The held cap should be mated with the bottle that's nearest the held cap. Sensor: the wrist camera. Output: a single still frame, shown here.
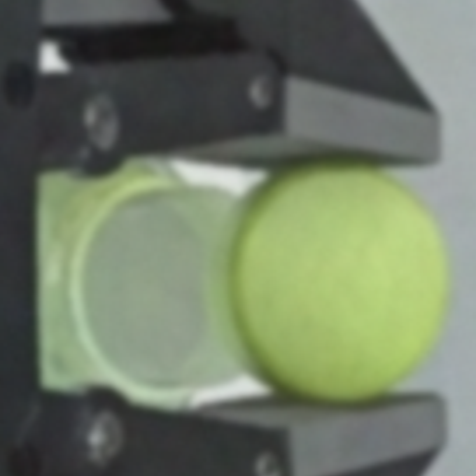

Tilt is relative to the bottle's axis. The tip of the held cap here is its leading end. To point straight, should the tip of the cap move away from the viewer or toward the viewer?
toward
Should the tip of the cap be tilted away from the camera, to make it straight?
No
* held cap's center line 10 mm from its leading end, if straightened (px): [363, 279]
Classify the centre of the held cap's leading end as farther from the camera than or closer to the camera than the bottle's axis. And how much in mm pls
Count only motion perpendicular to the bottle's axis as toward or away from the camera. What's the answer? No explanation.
farther, 11.9 mm
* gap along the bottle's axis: 8.0 mm
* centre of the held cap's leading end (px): [314, 282]
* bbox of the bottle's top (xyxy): [121, 186, 283, 387]
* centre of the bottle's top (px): [206, 286]
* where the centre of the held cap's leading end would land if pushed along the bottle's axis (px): [278, 284]
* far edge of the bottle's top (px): [283, 281]
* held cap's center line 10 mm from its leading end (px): [339, 281]
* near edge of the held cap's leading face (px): [204, 288]
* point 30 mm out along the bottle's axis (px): [353, 277]
